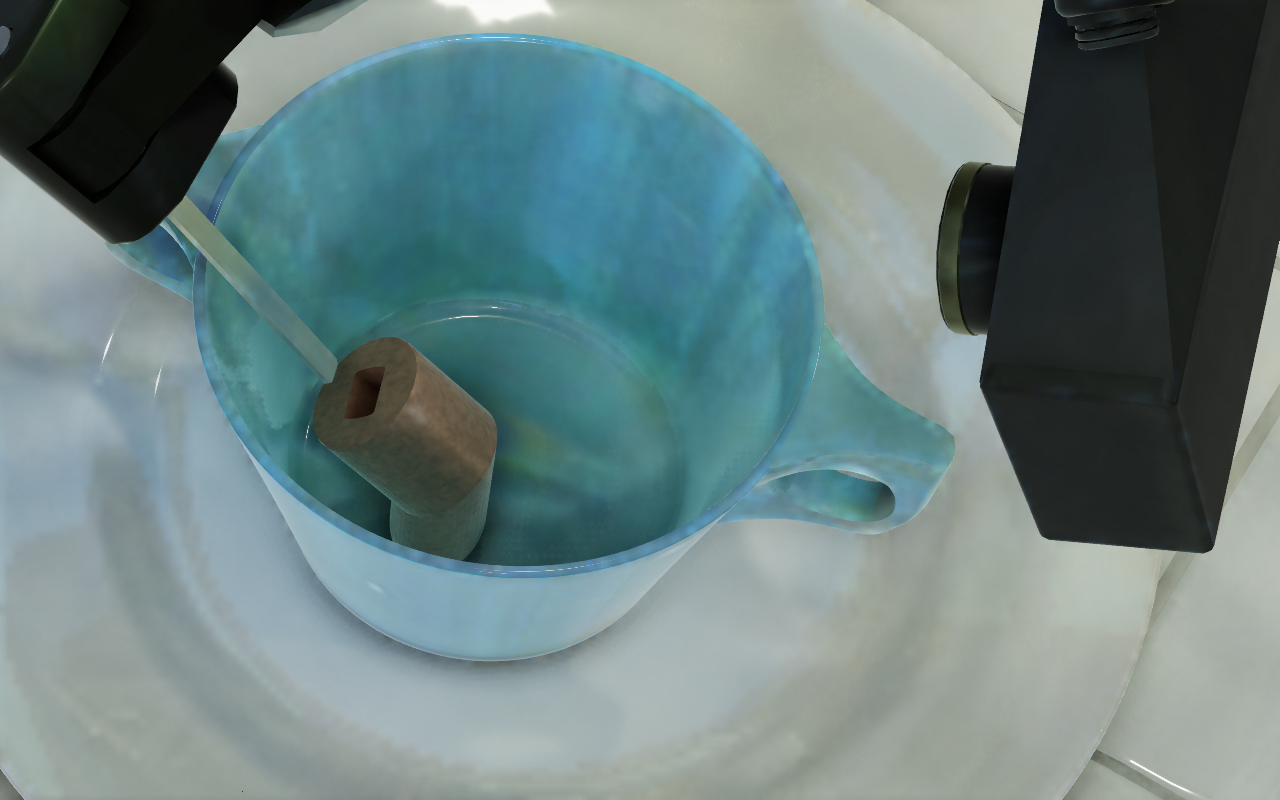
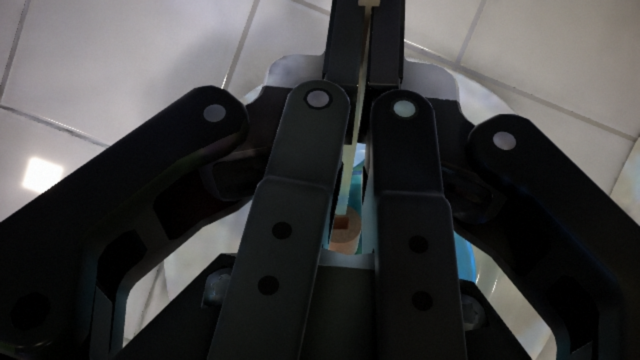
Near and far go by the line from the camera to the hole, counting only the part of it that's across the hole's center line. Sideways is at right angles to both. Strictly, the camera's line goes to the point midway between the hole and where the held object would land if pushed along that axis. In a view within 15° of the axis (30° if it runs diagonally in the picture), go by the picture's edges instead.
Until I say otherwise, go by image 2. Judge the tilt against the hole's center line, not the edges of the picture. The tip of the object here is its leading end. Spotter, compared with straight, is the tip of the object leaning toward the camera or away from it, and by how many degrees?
Away from the camera, 9°

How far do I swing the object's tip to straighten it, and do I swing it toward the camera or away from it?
9°, toward the camera

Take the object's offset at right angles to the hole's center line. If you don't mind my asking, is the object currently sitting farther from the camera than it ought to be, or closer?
farther

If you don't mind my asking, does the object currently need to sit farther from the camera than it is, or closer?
closer

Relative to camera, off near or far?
Far
